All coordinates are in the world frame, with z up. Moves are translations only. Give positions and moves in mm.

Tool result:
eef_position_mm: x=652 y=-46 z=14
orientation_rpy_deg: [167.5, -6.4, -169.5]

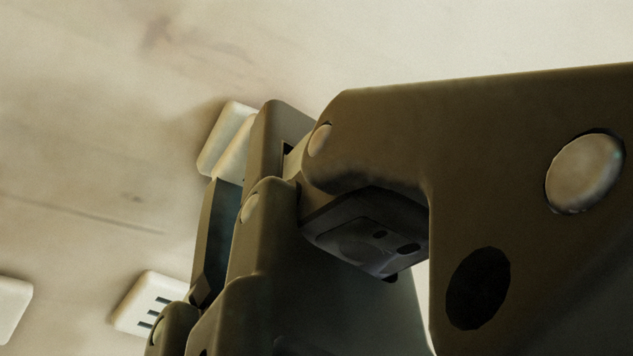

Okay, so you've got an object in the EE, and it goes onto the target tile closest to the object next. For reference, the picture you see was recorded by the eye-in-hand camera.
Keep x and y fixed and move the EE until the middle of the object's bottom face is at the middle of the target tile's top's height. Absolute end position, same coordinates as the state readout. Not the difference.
x=652 y=-46 z=7
